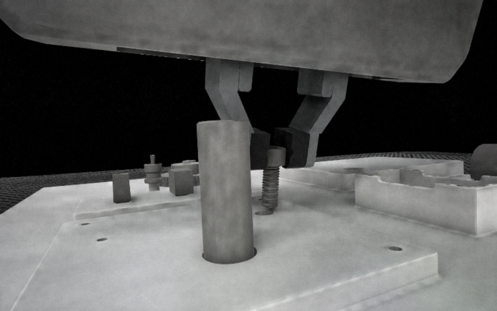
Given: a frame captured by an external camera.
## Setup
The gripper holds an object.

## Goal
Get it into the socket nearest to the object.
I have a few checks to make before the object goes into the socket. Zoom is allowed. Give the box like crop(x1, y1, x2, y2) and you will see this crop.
crop(210, 120, 320, 230)
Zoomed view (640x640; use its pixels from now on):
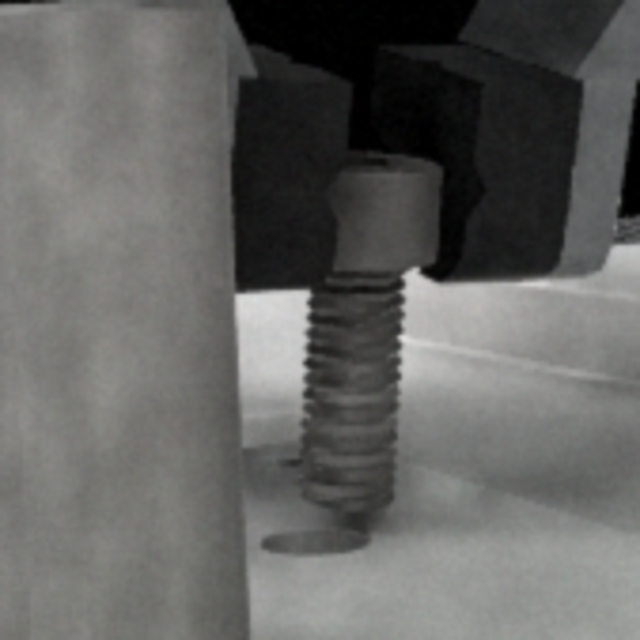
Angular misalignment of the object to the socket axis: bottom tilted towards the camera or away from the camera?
away
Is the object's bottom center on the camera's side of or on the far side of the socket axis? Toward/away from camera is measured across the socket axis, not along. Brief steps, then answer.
Bottom at (345, 495), socket at (314, 540)
Gap along the axis ≈ 2.9 mm
Pushed straight in, it lands at (347, 529)
Its miss has a component of 9.8 px away from the camera
Scale that way ≈ 2.97 px/mm
Offset = 9.8 / 2.97 = 3.3 mm
=> far side
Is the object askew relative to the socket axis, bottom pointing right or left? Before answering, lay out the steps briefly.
Bottom at (345, 495)
20 mm back along its center line: (357, 261)
If it were straight, that would be at (336, 258)
The difference has a component of 21.4 px right
At about 12.16 px/mm, that's 21.4 / 12.16 = 1.8 mm
Its tail end leans asin(1.8 / 20) = 5° that way, so its bottom points left
=> left
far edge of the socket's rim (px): (314, 527)
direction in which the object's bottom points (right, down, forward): [-0.04, 0.99, 0.15]
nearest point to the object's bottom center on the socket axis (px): (313, 505)
